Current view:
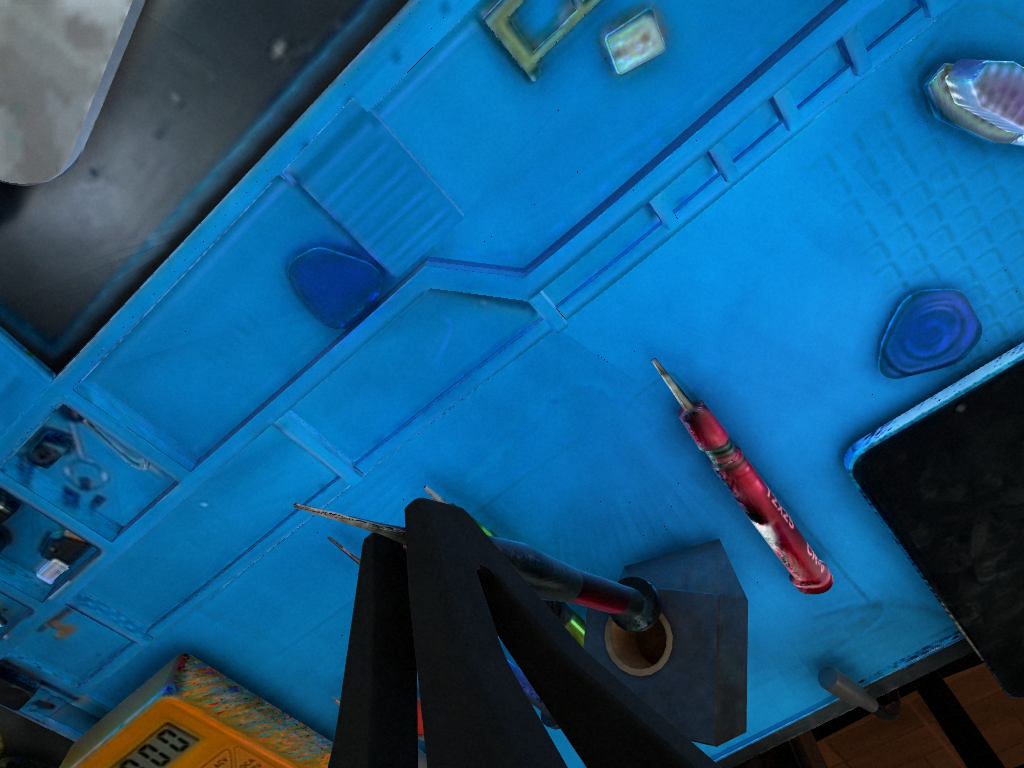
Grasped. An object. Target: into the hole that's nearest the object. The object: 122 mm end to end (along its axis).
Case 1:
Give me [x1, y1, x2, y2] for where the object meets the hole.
[530, 490, 740, 700]
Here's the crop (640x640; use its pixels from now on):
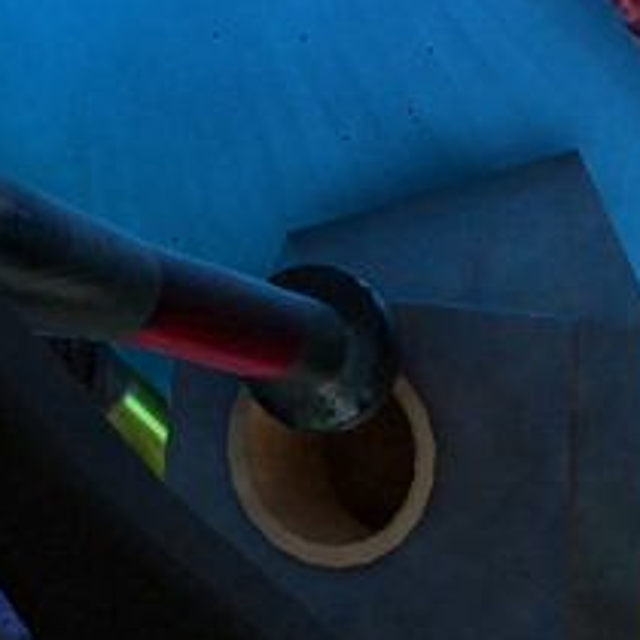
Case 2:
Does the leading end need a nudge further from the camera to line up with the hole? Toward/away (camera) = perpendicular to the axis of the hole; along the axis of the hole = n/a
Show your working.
Leading end at [331, 351], hole at [328, 448]
Gap along the axis ≈ 2.9 mm
Pushed straight in, it lands at [342, 352]
Its miss has a component of 13.3 px nearer to the camera
Scale that way ≈ 10.27 px/mm
Offset = 13.3 / 10.27 = 1.3 mm
So: Yes
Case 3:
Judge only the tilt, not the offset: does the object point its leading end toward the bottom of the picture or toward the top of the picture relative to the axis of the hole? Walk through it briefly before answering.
Leading end at [331, 351]
50 mm back along its center line: [56, 272]
If it were straight, that would be at [89, 320]
The difference has a component of 46.0 px toward the top of the picture
At about 14.21 px/mm, that's 46.0 / 14.21 = 3.2 mm
Its tail end leans asin(3.2 / 50) = 4° that way, so its leading end points toward the bottom of the picture
So: Down
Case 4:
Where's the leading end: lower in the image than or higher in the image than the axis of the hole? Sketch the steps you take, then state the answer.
Leading end at [331, 351], hole at [328, 448]
Gap along the axis ≈ 2.9 mm
Pushed straight in, it lands at [342, 352]
Its miss has a component of 96.9 px toward the top of the picture
Scale that way ≈ 11.35 px/mm
Offset = 96.9 / 11.35 = 8.5 mm
So: Higher
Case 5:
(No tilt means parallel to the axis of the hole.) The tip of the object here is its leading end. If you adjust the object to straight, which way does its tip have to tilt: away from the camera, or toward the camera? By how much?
Away from the camera, 3 degrees
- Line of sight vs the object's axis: 24 degrees
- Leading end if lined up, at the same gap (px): [317, 448]
